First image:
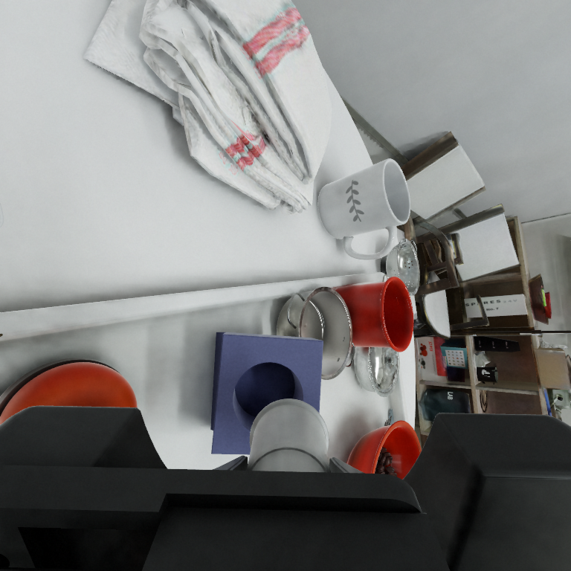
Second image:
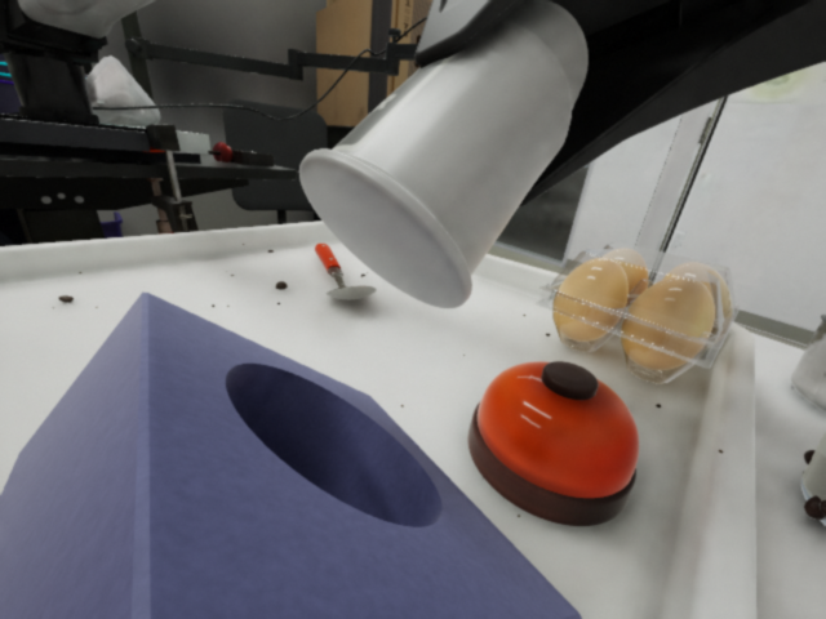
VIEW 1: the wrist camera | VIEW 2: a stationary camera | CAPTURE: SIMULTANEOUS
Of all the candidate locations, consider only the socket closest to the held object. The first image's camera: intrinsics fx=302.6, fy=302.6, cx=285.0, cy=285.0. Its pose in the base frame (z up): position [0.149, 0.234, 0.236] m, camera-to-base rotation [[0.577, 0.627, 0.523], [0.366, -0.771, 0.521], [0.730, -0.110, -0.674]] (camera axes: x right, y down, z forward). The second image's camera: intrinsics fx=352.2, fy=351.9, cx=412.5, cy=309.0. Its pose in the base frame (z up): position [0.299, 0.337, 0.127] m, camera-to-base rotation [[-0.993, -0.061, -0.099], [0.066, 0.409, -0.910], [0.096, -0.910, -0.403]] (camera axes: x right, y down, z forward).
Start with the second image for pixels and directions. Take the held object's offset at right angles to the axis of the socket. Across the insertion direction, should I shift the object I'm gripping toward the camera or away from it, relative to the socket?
I should shift it toward the camera.
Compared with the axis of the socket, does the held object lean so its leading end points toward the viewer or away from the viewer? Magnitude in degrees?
toward, 8.5 degrees
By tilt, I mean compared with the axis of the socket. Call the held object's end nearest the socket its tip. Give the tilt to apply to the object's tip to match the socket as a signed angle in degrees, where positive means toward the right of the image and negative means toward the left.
+4.0°
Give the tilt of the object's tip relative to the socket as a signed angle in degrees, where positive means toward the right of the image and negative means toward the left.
-4.0°
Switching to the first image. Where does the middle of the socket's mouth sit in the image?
x=268, y=398
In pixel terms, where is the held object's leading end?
x=289, y=437
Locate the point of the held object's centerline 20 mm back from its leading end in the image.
x=288, y=455
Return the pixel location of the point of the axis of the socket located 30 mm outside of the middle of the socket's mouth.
x=272, y=410
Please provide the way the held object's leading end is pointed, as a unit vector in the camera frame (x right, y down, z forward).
[0.02, 0.05, 1.00]
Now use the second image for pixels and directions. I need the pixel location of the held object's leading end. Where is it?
x=379, y=245
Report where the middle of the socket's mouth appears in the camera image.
x=341, y=432
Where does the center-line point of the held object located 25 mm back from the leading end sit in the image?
x=443, y=170
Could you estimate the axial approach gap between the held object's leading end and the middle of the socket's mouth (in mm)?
37.4 mm
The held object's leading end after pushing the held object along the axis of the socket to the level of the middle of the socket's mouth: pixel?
x=280, y=385
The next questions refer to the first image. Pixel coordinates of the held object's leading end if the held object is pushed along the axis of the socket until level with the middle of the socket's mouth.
x=281, y=417
